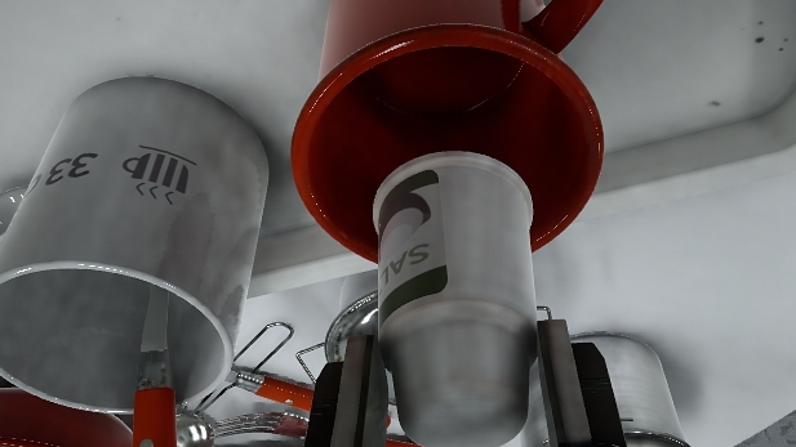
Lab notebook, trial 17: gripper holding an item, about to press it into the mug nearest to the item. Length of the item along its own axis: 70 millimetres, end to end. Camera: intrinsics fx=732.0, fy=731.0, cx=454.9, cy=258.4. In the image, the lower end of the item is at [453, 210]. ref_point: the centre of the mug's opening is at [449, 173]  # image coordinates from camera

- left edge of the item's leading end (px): [373, 216]
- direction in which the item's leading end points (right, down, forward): [-0.04, -0.74, 0.67]
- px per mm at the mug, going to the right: 3.4
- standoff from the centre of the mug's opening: 12.6 mm
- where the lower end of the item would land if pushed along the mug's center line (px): [450, 182]
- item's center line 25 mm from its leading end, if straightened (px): [458, 274]
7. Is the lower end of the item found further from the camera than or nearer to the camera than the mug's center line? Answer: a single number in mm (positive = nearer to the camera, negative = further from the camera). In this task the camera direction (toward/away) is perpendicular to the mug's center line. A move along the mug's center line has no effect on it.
-3.6
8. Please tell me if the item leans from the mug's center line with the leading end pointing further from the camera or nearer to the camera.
nearer
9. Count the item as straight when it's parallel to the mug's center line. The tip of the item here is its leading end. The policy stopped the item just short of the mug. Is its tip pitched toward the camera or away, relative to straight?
Its tip is pitched toward the camera.
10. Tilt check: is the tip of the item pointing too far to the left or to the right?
right
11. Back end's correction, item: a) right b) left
a
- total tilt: 3 deg
